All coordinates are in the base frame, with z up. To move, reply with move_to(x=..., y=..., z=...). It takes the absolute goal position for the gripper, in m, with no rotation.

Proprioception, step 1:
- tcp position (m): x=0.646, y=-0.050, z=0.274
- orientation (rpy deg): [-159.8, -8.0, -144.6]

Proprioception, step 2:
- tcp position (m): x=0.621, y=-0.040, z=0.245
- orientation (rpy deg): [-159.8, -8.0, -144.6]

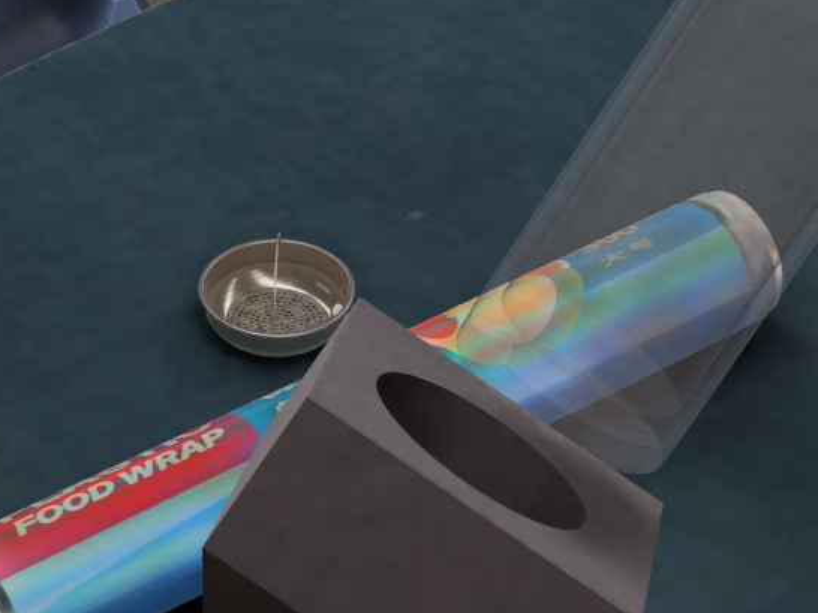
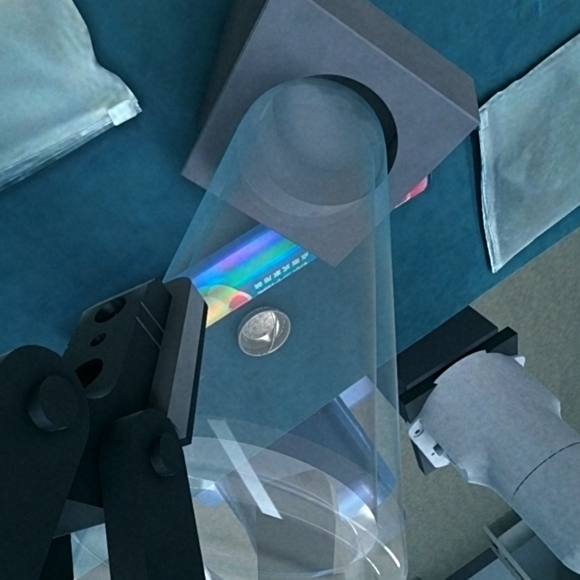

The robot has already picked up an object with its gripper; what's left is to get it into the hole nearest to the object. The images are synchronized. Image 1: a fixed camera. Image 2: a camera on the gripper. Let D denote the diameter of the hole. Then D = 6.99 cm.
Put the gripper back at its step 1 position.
move_to(x=0.646, y=-0.050, z=0.274)
